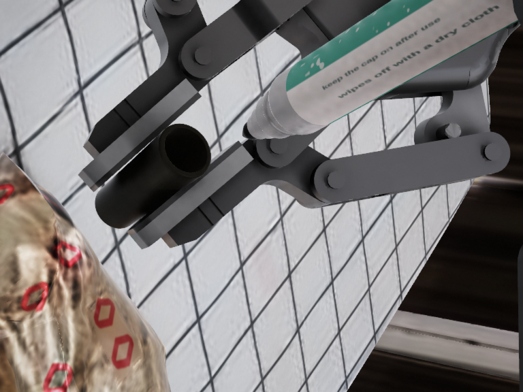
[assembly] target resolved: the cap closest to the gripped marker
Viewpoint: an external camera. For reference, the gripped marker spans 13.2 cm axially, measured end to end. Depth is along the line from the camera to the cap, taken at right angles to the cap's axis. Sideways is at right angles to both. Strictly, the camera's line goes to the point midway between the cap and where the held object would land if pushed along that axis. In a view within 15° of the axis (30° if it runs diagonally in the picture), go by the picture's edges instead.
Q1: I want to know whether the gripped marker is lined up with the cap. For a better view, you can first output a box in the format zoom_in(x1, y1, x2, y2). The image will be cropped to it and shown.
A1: zoom_in(110, 40, 330, 260)
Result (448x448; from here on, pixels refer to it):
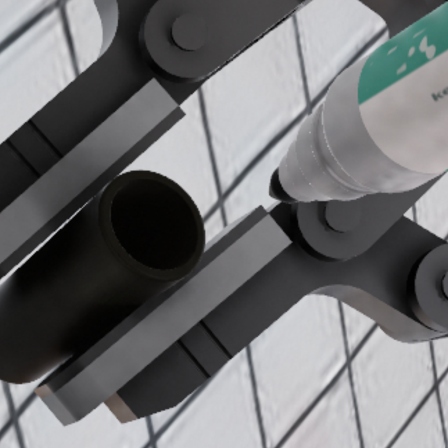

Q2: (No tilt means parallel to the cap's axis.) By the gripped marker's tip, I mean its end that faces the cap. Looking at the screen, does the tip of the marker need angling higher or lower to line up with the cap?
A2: Lower

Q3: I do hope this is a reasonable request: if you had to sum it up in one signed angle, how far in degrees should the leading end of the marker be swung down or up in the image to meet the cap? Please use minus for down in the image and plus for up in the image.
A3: -3°

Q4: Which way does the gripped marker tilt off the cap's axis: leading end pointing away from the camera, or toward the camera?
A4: away

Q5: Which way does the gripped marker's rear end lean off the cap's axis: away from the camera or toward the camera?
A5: toward

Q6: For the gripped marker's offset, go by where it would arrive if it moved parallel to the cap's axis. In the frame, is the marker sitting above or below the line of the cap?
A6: Below
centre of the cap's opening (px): [154, 223]
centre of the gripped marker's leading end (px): [273, 193]
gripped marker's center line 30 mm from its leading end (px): [390, 122]
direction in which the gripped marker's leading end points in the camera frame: [-0.45, 0.23, 0.86]
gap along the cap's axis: 27.1 mm
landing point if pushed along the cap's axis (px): [167, 275]
